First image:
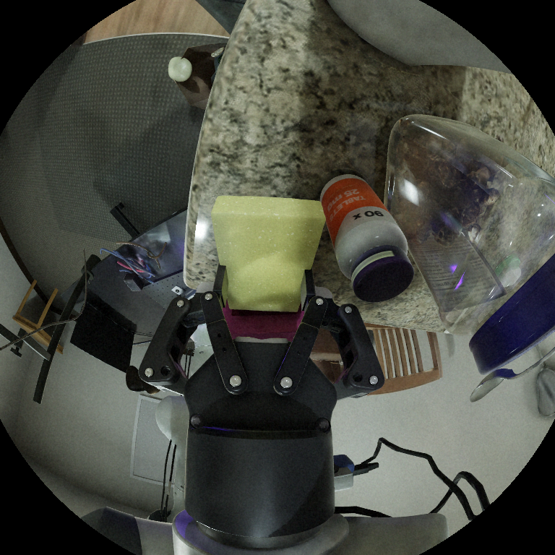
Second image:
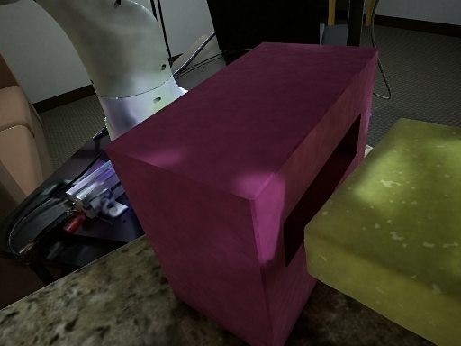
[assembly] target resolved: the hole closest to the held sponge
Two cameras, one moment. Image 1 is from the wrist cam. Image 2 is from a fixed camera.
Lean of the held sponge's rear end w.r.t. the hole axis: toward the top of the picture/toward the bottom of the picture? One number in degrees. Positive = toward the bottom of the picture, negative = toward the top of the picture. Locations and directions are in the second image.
3
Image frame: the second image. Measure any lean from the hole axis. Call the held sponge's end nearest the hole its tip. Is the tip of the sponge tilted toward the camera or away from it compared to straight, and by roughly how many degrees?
Away from the camera, 8°
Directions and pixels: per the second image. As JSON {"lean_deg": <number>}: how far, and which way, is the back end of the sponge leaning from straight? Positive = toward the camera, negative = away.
{"lean_deg": 8}
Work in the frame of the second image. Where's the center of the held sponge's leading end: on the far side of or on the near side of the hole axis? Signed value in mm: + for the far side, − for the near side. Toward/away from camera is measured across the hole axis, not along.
-1.6
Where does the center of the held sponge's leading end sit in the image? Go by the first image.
[263, 302]
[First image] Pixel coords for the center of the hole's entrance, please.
[264, 306]
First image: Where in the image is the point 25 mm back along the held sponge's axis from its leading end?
[264, 288]
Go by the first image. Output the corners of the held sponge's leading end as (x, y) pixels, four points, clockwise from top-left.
[231, 292], [296, 295], [297, 312], [229, 309]
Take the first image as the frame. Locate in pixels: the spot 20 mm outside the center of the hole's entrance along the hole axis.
[262, 295]
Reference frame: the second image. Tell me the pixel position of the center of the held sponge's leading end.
[356, 186]
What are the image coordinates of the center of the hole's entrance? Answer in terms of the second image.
[328, 180]
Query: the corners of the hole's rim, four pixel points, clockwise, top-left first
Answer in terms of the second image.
[361, 110], [356, 153], [285, 269], [282, 224]
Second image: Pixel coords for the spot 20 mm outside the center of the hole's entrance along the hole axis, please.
[386, 197]
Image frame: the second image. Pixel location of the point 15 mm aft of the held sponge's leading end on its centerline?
[402, 201]
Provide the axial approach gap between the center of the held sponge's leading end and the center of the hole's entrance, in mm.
10.1
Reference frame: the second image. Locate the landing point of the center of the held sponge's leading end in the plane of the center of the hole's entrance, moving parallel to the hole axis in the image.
[327, 178]
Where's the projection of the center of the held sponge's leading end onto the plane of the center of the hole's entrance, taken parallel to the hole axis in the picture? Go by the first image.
[264, 308]
